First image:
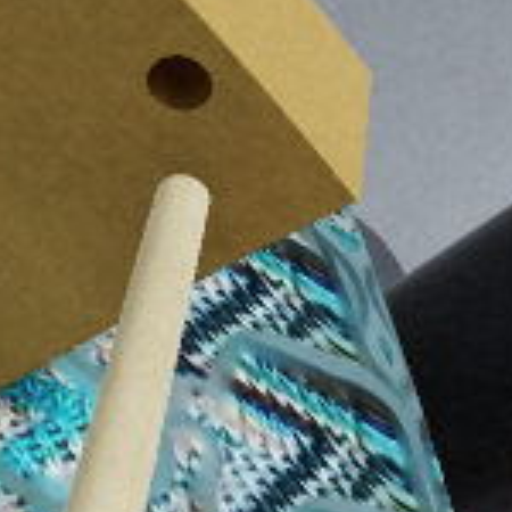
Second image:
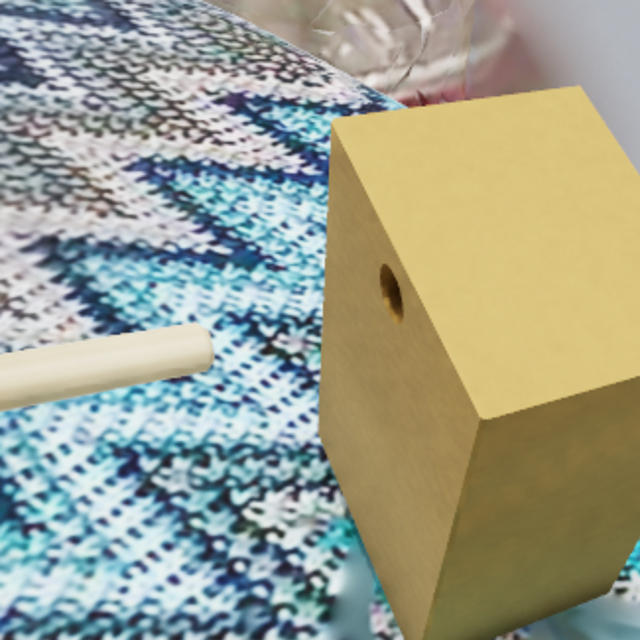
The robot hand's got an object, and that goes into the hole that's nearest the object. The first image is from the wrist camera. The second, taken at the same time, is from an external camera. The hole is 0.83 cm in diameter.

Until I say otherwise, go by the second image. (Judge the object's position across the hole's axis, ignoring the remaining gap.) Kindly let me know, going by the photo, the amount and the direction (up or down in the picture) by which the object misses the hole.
Down, 1 mm
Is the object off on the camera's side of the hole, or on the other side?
the camera's side
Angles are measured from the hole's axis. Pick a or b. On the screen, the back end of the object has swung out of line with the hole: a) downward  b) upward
b
